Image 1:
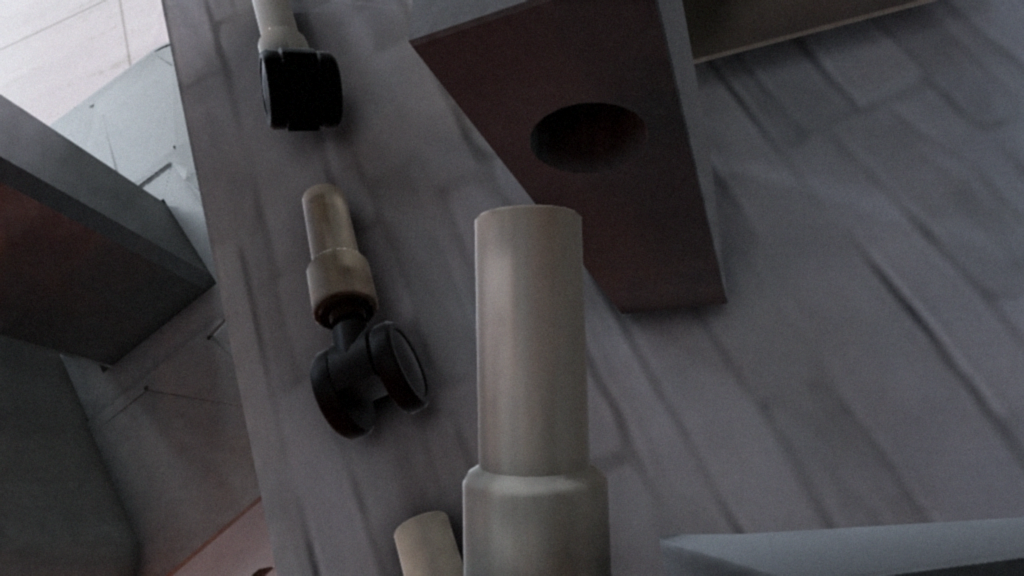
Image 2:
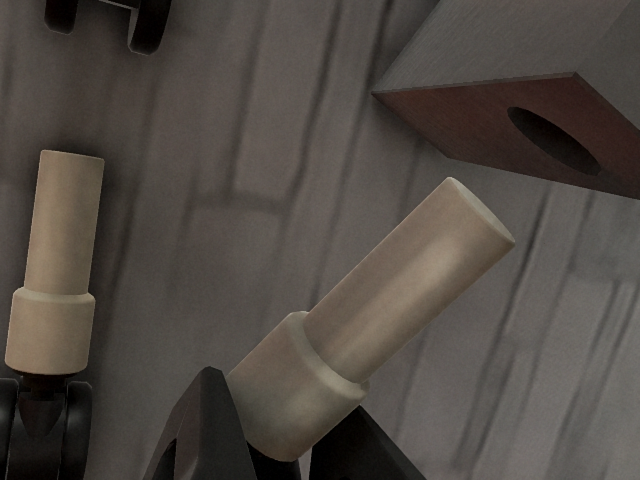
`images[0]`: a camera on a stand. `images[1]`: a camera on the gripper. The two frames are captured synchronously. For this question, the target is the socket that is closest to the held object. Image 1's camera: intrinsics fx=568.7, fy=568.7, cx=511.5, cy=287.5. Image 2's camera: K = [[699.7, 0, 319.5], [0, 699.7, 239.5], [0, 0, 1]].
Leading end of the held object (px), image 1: x=527, y=217
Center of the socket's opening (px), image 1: x=588, y=141
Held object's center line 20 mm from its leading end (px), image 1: x=531, y=352
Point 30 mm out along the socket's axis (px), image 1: x=592, y=307
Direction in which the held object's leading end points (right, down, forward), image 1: [-0.02, -0.99, 0.10]
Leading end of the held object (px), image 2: x=483, y=209
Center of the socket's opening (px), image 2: x=553, y=141
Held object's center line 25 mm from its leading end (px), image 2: x=377, y=308
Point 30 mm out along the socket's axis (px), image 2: x=449, y=273
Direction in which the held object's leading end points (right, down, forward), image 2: [0.67, -0.68, -0.29]
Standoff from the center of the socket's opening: 18.4 mm
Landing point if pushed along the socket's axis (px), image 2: x=553, y=119
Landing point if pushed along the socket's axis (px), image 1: x=529, y=114
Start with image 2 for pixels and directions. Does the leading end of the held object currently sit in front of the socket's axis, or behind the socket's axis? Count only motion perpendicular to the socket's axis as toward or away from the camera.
In front
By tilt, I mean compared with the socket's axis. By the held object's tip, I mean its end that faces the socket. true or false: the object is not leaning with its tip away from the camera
true
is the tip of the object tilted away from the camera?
no
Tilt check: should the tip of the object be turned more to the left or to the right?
left
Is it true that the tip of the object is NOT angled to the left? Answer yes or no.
yes
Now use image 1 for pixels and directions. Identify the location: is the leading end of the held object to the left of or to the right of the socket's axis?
Left
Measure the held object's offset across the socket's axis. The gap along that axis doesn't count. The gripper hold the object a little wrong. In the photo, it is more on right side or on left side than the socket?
Left side
